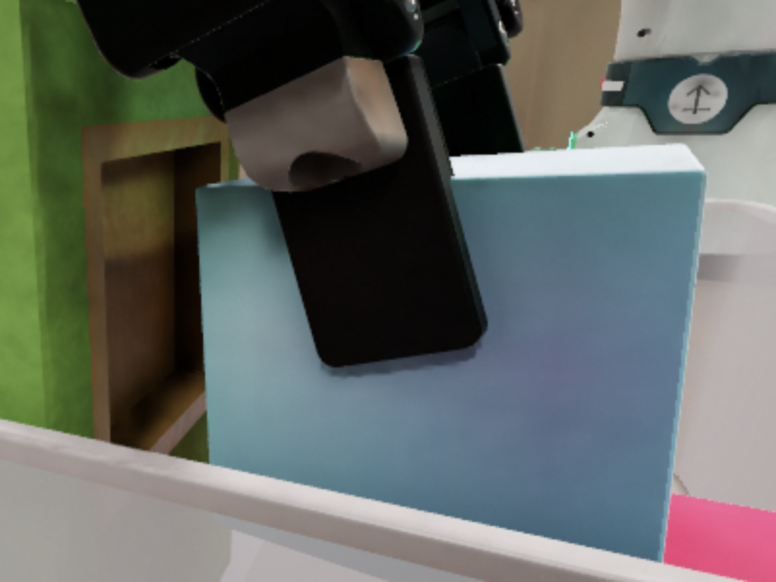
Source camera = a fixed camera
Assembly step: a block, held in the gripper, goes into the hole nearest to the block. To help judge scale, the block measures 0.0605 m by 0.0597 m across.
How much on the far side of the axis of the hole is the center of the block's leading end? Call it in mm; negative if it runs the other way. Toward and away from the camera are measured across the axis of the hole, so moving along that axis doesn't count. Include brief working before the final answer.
Leading end at (276, 322), hole at (173, 294)
Gap along the axis ≈ 22.0 mm
Pushed straight in, it lands at (175, 310)
Its miss has a component of 4.6 px further from the camera
Scale that way ≈ 1.7 px/mm
Offset = 4.6 / 1.7 = 2.7 mm
Answer: 2.7
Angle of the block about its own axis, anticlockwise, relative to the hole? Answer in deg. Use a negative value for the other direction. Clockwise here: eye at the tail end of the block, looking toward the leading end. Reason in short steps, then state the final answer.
Across its leading end, its midline runs from (273, 172) to (279, 458)
Matched to the hole, that would run from (271, 172) to (280, 456)
So it's rolled about 1° clockwise
Answer: -1
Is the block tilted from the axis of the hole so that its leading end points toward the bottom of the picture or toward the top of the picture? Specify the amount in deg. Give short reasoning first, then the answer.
Leading end at (276, 322)
50 mm back along its center line: (579, 355)
If it were straight, that would be at (575, 358)
The difference has a component of 4.1 px toward the top of the picture
At about 6.17 px/mm, that's 4.1 / 6.17 = 0.7 mm
Its tail end leans asin(0.7 / 50) = 1° that way, so its leading end points toward the bottom of the picture
Answer: 1 deg down
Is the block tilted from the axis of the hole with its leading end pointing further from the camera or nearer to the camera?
Further
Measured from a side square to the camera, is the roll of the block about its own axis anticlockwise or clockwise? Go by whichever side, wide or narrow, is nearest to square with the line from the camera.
Anticlockwise
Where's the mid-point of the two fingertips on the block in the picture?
(462, 318)
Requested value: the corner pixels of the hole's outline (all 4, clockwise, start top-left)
(100, 162), (221, 141), (217, 376), (111, 490)
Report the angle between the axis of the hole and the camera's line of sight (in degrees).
68
